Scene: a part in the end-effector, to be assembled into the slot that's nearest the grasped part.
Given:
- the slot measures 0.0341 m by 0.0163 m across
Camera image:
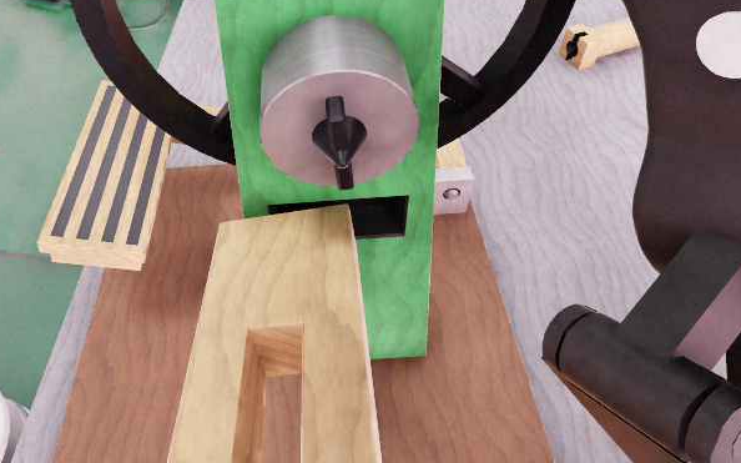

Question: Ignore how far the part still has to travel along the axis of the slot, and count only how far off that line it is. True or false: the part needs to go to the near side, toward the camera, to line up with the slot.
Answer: True
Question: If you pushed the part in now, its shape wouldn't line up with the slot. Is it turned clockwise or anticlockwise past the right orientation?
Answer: It's turned anticlockwise past it.
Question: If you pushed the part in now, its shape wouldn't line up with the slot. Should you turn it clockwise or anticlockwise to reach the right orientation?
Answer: Turn it clockwise.
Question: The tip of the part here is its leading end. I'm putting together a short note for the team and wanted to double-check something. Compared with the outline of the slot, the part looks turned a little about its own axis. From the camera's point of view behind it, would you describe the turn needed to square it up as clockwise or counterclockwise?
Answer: Clockwise
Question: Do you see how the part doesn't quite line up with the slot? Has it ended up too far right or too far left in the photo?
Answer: It's ended up too far left.
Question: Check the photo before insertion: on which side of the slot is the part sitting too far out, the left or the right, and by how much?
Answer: The left, 13.5 mm
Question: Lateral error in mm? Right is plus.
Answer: -13.5 mm
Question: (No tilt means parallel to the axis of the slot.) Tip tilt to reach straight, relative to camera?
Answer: 14° toward the camera.
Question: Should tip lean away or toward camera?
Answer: toward
